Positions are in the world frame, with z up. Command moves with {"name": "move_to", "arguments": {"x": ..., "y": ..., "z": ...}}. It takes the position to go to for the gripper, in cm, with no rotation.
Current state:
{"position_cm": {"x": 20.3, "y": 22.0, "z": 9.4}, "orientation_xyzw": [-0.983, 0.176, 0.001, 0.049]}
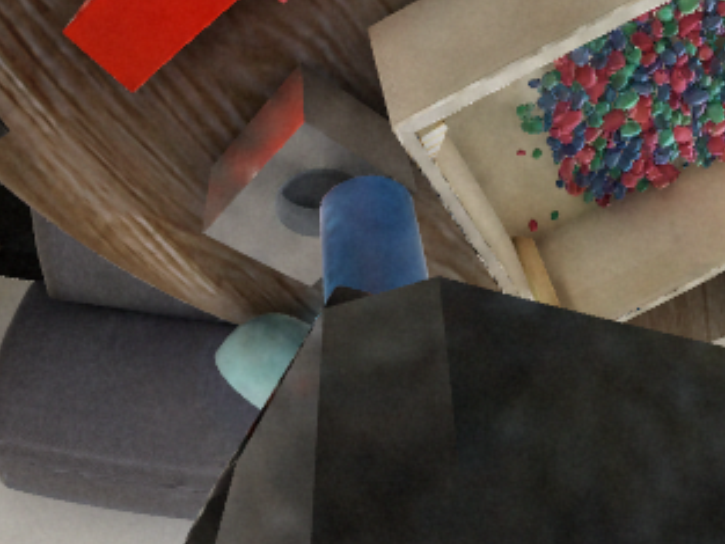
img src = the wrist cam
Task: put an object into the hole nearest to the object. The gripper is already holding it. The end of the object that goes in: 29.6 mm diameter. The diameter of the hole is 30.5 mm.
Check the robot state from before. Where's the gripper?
{"x": 20.3, "y": 22.0, "z": 9.4}
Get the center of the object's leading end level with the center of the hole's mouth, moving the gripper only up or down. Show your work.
Now at {"x": 20.3, "y": 22.0, "z": 9.4}
Move by {"x": 0.0, "y": 0.0, "z": -1.0}
x: 20.3 + 0.0 = 20.3
y: 22.0 + 0.0 = 22.0
z: 9.4 - 1.0 = 8.4
Final answer: {"name": "move_to", "arguments": {"x": 20.3, "y": 22.0, "z": 8.4}}
